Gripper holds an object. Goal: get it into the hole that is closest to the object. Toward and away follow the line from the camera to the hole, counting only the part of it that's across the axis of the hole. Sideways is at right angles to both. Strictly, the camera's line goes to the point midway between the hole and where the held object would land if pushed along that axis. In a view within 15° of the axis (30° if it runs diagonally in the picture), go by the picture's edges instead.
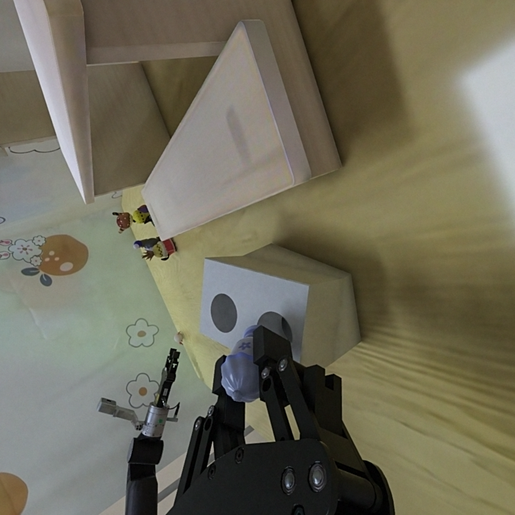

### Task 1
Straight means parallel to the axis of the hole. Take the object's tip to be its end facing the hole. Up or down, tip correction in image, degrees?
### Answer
Down 27°
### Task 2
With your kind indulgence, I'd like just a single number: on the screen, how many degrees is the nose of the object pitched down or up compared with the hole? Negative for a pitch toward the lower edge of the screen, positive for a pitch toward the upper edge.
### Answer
+27°
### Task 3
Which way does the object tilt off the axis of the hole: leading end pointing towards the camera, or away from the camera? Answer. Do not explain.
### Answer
away
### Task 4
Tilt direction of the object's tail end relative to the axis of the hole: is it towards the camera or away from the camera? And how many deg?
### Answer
15° towards
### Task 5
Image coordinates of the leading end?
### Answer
[260, 340]
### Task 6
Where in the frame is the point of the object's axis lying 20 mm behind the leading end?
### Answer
[250, 364]
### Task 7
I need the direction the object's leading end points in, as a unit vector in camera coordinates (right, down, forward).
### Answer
[0.26, -0.35, 0.90]
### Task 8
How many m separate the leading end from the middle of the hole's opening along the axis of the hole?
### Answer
0.0117 m
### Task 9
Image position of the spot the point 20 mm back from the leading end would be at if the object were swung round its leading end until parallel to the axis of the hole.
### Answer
[234, 349]
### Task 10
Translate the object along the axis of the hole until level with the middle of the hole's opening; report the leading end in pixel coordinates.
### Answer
[273, 335]
